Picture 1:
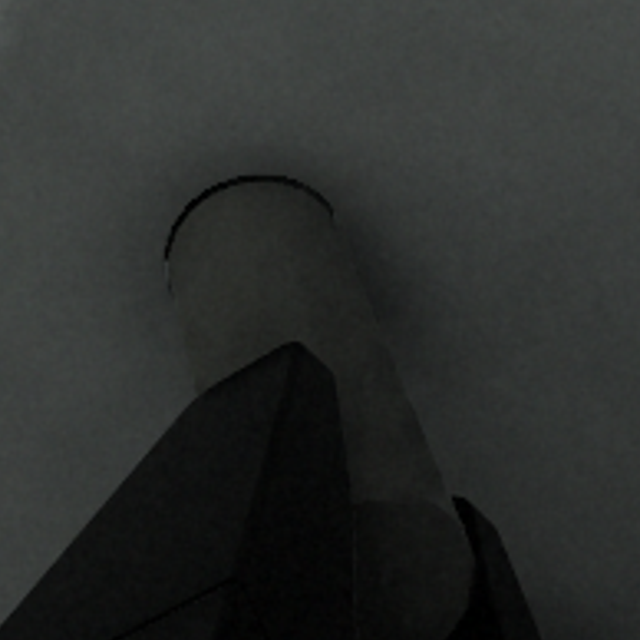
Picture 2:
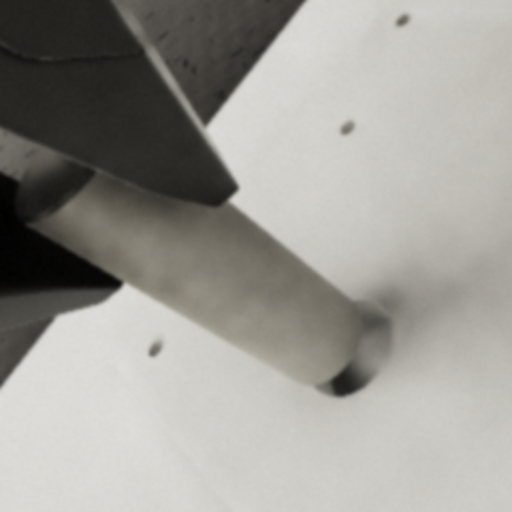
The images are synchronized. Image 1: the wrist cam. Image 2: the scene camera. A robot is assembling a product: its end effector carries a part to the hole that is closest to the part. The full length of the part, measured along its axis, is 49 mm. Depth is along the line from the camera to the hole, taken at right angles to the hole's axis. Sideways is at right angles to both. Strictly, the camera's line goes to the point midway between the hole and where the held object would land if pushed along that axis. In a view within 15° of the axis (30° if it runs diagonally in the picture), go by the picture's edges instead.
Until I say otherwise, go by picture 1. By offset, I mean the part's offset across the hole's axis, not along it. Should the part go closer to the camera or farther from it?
Farther
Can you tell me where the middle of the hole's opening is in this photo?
[256, 258]
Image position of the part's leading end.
[255, 258]
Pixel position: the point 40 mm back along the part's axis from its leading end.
[337, 514]
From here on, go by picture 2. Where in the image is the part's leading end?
[323, 340]
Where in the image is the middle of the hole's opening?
[348, 346]
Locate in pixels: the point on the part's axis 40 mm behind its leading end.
[128, 205]
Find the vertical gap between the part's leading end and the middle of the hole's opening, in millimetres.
3.9 mm
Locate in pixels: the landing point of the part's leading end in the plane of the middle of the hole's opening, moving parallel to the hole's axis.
[337, 349]
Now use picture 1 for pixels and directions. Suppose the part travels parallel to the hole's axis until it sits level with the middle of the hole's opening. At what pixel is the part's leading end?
[249, 239]
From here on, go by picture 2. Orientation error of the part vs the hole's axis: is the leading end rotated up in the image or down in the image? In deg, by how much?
down, 1°
